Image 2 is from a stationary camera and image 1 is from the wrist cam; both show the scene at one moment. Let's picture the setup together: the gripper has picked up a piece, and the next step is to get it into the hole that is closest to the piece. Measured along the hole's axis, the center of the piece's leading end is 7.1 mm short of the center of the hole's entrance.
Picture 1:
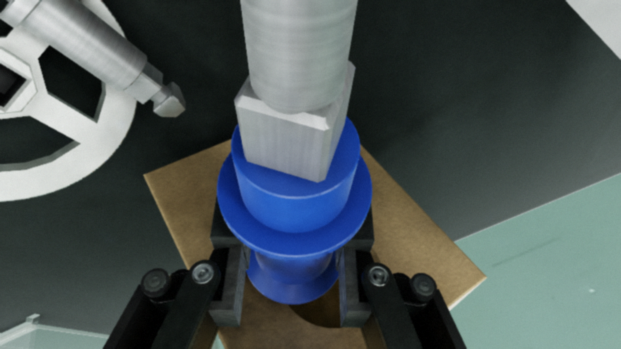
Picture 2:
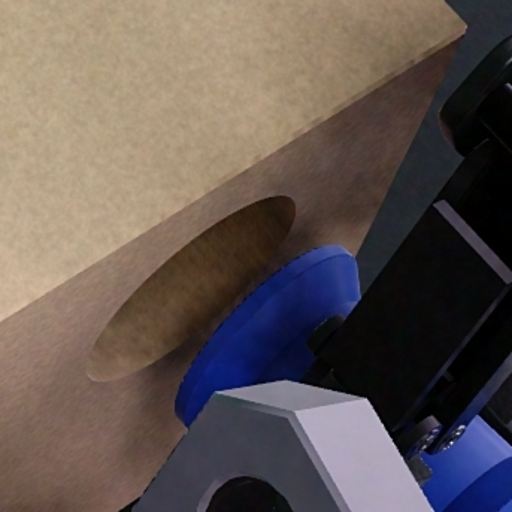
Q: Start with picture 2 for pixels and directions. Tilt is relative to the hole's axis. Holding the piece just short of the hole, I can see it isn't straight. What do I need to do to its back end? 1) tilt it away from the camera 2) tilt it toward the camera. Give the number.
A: 1
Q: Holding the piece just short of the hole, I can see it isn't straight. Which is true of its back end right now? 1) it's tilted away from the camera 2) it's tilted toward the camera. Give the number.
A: 2
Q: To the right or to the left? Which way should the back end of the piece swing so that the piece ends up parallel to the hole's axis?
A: left
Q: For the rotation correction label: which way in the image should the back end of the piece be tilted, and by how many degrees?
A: Left, 5°
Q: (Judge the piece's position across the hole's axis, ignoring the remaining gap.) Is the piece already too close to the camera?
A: No
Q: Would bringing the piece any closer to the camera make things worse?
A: No
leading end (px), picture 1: [293, 253]
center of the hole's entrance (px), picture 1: [331, 272]
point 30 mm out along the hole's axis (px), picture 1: [341, 229]
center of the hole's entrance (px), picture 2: [192, 290]
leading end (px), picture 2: [260, 333]
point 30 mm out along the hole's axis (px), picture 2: [340, 460]
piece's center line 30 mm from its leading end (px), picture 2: [419, 486]
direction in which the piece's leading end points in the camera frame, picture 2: [-0.67, -0.65, 0.37]
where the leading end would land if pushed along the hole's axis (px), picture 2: [226, 294]
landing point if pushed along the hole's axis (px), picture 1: [293, 262]
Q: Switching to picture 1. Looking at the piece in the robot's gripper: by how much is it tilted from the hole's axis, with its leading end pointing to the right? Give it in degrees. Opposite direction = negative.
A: -1
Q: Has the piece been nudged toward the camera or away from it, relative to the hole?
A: Away from it
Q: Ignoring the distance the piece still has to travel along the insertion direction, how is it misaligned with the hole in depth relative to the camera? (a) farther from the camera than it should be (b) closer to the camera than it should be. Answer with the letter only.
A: a
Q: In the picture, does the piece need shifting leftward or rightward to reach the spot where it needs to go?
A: It needs shifting rightward.
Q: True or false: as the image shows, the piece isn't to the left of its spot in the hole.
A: False
